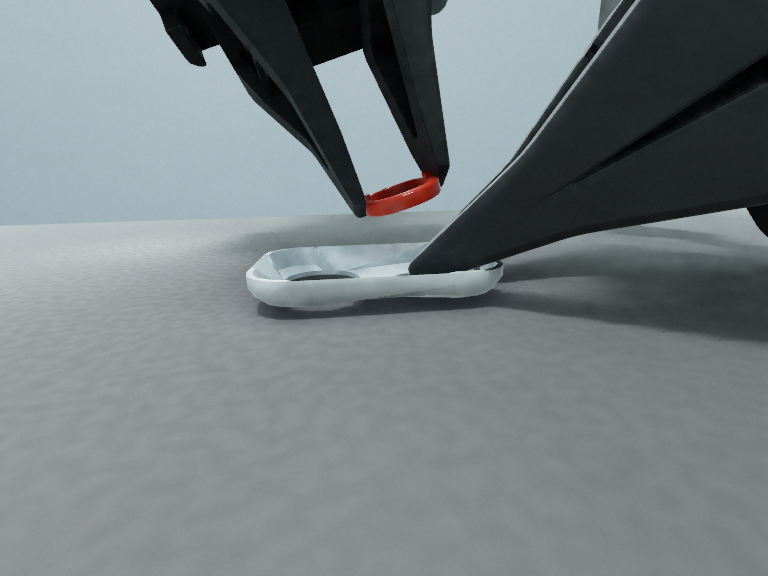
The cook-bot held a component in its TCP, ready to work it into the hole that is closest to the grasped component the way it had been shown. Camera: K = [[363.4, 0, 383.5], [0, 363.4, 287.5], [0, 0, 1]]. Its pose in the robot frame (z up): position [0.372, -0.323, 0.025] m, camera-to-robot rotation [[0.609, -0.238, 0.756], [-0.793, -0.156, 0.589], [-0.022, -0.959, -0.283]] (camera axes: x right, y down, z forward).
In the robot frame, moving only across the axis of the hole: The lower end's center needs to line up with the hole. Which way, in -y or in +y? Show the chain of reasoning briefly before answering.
Move right ≈ -7.5 mm, along [0.60, -0.80, 0.00]
Move away from the camera ≈ -25.3 mm, along [0.80, 0.60, 0.00]
y: -7.5 × -0.8 + -25.3 × 0.6 = -9.2 mm
So: -y
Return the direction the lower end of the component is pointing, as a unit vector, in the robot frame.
[0.25, -0.19, -0.95]
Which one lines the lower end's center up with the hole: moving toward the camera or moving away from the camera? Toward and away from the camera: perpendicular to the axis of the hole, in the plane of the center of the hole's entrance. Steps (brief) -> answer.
Lower end at (402, 202), hole at (374, 259)
Gap along the axis ≈ 11.3 mm
Pushed straight in, it lands at (402, 241)
Its miss has a component of 17.3 px away from the camera
Scale that way ≈ 0.68 px/mm
Offset = 17.3 / 0.68 = 25.4 mm
So: toward
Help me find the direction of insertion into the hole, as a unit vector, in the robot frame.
[0.00, 0.00, -1.00]
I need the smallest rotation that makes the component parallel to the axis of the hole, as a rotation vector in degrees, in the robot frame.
[11, 15, 0]
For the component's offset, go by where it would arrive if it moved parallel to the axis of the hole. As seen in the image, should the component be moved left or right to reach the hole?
Left
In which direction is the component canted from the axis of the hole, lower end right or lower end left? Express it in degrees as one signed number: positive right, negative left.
18
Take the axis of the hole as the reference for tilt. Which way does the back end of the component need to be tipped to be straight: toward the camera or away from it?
The back end needs to be tipped away from the camera.
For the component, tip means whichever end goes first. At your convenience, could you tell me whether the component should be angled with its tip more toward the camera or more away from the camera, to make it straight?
Toward
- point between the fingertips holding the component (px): (402, 196)
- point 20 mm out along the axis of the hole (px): (371, 168)
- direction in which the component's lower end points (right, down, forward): [0.33, 0.88, 0.34]
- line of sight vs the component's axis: 81 degrees
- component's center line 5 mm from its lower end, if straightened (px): (401, 184)
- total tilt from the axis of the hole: 19 degrees
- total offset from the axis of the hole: 26.4 mm
